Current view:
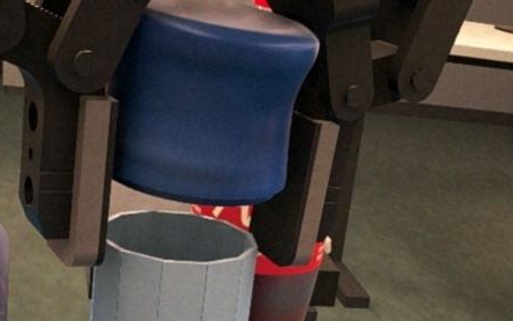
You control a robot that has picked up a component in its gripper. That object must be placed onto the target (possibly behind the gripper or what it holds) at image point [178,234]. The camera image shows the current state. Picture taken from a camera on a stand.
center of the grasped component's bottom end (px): x=188, y=174
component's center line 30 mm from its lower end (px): x=208, y=48
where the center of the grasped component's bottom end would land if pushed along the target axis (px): x=182, y=238
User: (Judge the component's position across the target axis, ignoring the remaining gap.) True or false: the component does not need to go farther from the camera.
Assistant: False
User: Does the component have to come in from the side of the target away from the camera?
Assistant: No
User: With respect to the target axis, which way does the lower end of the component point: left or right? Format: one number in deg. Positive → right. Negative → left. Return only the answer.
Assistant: -3.0
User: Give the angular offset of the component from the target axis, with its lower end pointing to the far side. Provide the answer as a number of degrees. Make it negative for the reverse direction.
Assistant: +2.0
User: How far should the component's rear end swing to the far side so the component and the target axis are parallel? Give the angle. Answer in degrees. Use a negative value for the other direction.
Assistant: +2.0
